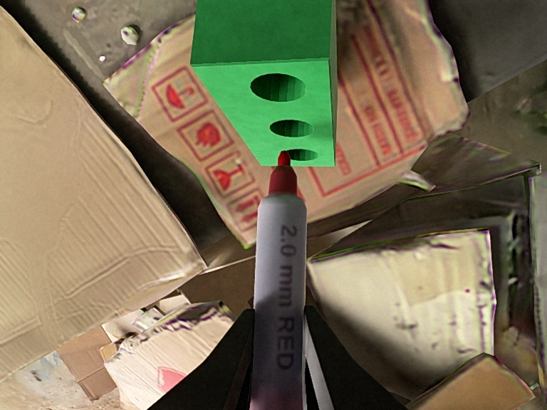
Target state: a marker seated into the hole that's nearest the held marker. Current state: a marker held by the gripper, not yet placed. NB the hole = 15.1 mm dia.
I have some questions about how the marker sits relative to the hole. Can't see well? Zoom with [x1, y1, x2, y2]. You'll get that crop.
[200, 100, 370, 270]
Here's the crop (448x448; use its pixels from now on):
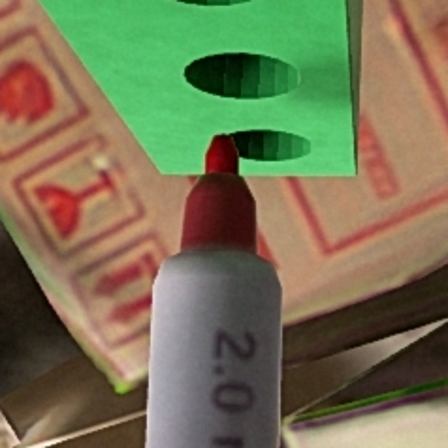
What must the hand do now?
Move the marker 2.0 mm to the right. Then push it straight in.
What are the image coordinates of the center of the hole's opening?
[242, 77]
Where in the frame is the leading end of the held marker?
[222, 133]
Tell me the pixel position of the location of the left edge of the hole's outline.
[183, 74]
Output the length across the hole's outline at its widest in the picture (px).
117
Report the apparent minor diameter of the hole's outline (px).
46
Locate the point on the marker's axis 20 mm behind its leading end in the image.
[217, 287]
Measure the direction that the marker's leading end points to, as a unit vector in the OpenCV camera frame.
[0.04, -0.98, 0.17]
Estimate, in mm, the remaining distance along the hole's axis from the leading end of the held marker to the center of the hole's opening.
7.8 mm
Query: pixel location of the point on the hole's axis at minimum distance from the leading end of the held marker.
[238, 134]
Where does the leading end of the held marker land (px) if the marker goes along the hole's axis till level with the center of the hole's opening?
[226, 76]
